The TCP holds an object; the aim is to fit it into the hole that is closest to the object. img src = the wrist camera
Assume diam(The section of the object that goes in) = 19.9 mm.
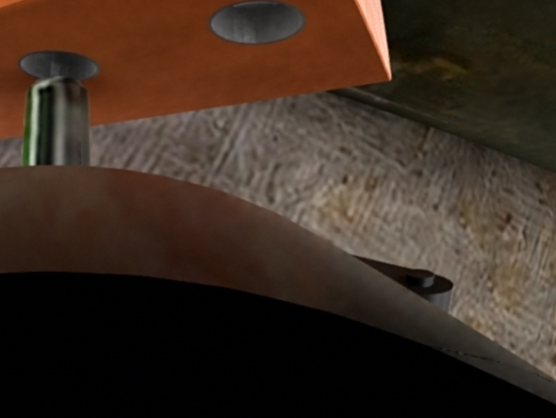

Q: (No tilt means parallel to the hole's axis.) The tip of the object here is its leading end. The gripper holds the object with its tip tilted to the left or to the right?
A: The tip is tilted to the left.

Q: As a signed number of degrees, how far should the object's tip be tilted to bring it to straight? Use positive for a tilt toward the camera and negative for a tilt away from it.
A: -2°

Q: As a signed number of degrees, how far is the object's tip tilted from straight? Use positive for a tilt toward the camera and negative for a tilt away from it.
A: +2°

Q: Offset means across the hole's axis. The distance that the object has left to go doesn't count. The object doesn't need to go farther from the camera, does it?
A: No, it doesn't.

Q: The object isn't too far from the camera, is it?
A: Yes, it is.

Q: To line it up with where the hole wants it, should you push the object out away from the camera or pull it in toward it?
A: Pull in
